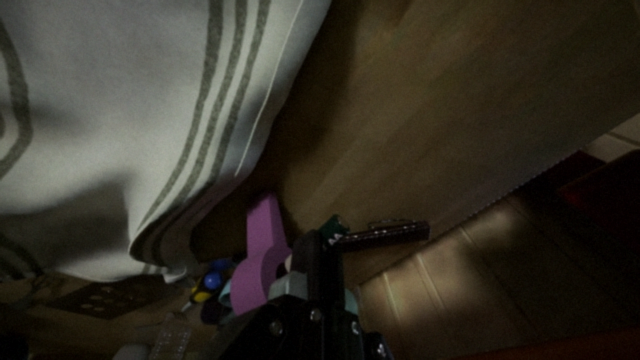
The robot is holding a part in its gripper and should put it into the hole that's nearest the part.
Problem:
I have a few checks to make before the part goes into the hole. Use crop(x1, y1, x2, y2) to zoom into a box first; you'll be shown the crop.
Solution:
crop(250, 200, 390, 340)
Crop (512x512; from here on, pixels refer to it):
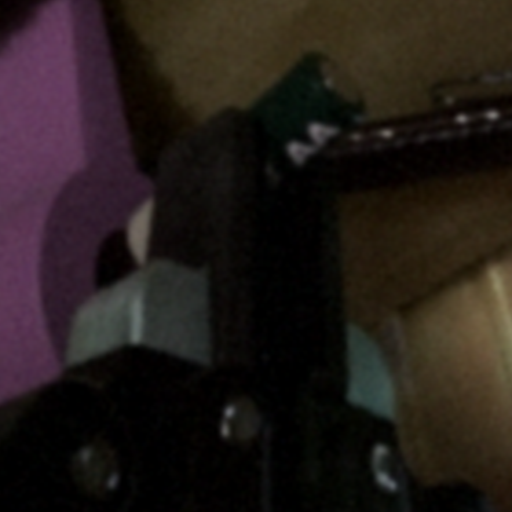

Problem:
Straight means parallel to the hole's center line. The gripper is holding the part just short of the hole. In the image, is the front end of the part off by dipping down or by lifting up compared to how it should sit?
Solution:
down

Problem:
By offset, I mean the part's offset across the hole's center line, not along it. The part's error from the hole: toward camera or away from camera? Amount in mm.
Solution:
Toward camera, 3.0 mm.

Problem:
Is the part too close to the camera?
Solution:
Yes.

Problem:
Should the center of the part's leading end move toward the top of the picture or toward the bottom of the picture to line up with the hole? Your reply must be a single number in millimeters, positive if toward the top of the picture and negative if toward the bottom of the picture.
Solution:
-3.7

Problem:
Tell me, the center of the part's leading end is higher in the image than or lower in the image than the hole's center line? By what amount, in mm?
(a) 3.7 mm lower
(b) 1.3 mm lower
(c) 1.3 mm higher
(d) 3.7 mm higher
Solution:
d

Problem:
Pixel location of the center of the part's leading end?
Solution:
[152, 249]

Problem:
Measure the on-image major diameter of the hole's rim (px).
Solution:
111

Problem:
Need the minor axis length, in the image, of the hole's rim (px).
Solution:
68

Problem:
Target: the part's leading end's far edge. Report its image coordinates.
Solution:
[174, 240]

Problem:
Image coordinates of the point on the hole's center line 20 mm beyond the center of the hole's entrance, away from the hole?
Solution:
[212, 247]

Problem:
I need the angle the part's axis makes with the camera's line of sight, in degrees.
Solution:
50.3

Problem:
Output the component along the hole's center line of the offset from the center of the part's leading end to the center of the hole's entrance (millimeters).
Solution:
9.2

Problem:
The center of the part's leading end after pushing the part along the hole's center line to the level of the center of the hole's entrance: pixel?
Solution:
[115, 264]
